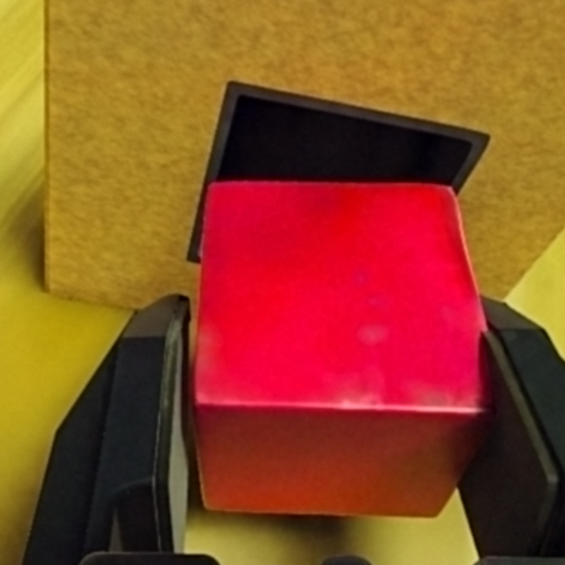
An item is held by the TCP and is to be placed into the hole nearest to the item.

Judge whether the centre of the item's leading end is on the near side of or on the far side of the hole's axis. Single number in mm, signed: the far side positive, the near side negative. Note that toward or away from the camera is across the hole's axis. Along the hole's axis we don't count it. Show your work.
Leading end at [320, 259], hole at [322, 205]
Gap along the axis ≈ 9.7 mm
Pushed straight in, it lands at [319, 220]
Its miss has a component of 14.2 px to the far side
Scale that way ≈ 3.79 px/mm
Offset = 14.2 / 3.79 = 3.7 mm
So: 3.7
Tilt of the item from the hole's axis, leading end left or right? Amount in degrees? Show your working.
Leading end at [320, 259]
30 mm back along its center line: [327, 413]
If it were straight, that would be at [322, 409]
The difference has a component of 5.1 px right
At about 6.59 px/mm, that's 5.1 / 6.59 = 0.8 mm
Its rear end leans asin(0.8 / 30) = 2° that way, so its leading end points left
So: 2° left
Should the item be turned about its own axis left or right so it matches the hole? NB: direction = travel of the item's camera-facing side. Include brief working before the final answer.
Across its leading end, its midline runs from [210, 257] to [431, 262]
Matched to the hole, that would run from [212, 243] to [424, 275]
So it's rolled about 12° left
So: right
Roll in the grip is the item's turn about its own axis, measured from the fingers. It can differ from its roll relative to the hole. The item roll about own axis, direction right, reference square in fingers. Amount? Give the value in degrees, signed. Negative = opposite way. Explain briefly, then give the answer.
Across its leading end, its midline runs from [210, 257] to [431, 262]
Square in the fingers, that would run from [210, 259] to [431, 260]
So it's rolled about 2° right
So: 2
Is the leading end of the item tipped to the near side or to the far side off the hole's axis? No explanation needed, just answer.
near side
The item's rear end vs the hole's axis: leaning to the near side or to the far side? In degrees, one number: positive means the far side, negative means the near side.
2
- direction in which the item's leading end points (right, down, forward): [0.05, -0.81, 0.58]
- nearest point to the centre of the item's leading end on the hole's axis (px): [323, 245]
